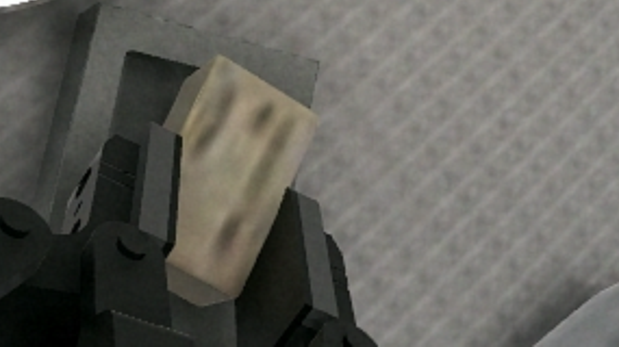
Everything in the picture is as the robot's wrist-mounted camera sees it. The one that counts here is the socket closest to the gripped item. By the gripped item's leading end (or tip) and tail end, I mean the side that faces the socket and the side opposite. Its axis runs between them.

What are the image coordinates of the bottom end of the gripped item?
(196, 191)
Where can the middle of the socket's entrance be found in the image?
(163, 159)
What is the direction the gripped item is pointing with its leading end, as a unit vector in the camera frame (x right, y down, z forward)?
[-0.45, 0.31, 0.84]
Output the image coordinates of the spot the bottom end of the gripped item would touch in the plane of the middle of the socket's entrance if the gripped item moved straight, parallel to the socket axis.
(179, 189)
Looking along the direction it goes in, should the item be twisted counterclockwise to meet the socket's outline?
Yes.
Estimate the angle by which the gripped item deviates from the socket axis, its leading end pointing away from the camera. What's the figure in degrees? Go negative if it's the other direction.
-4
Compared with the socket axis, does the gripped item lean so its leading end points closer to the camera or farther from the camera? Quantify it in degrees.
4° closer
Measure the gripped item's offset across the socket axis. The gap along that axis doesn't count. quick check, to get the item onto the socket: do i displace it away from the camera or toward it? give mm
toward the camera, 4 mm
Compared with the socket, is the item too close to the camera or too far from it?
Too far
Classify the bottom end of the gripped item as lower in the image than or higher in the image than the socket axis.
lower
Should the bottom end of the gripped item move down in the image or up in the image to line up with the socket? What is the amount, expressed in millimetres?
6 mm up
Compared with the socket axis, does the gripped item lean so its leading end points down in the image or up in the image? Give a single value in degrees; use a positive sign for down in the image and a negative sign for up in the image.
13
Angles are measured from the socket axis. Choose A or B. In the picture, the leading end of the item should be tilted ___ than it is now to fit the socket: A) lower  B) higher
B
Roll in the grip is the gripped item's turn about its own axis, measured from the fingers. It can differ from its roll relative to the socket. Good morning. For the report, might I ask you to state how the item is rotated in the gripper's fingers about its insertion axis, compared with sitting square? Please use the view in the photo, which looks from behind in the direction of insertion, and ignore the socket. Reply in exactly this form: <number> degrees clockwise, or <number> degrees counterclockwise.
5 degrees clockwise
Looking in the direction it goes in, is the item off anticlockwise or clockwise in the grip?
clockwise
